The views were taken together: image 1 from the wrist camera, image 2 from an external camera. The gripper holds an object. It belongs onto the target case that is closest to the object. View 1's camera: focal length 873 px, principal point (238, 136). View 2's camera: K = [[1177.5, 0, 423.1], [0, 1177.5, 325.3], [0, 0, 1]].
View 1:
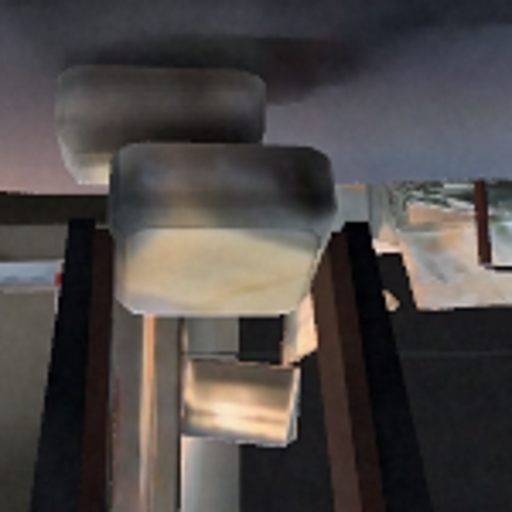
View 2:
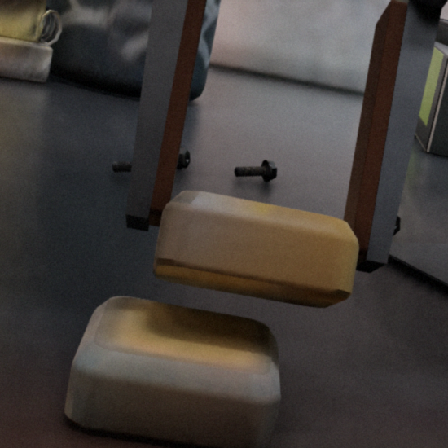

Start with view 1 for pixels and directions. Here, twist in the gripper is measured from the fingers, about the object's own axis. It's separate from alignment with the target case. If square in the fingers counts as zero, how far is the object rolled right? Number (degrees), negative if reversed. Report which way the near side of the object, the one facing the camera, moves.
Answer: 0
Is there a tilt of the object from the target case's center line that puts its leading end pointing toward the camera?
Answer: no
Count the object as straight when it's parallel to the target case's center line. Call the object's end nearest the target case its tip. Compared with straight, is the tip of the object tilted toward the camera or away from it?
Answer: The tip is tilted 22° away from the camera.
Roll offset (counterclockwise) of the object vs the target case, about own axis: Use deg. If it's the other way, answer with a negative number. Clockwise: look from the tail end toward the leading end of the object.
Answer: 1
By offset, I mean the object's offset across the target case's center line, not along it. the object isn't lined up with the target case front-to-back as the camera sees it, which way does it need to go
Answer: back, away from the camera
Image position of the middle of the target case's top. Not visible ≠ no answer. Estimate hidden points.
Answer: (157, 171)
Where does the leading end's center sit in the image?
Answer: (215, 201)
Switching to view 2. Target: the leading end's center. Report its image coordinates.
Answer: (247, 288)
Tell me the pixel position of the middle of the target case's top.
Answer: (186, 331)
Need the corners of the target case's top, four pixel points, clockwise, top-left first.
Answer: (107, 289), (272, 319), (274, 378), (85, 346)
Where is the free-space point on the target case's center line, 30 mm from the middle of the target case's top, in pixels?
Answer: (219, 161)
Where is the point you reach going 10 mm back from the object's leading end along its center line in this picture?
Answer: (256, 233)
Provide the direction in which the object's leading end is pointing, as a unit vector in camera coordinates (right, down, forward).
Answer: [-0.16, 0.98, -0.08]
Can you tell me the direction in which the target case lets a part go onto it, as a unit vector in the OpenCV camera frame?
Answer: [-0.23, 0.93, 0.28]
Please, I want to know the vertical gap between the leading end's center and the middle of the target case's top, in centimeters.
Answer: 0.68 cm
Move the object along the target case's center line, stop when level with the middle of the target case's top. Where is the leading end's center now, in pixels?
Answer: (240, 323)
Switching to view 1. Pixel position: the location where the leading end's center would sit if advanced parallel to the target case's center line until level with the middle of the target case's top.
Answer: (215, 160)
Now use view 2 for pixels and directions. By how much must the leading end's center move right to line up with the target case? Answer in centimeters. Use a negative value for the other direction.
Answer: -0.88
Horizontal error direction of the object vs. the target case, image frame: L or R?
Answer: R
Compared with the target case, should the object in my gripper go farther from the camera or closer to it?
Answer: It should go closer to the camera.
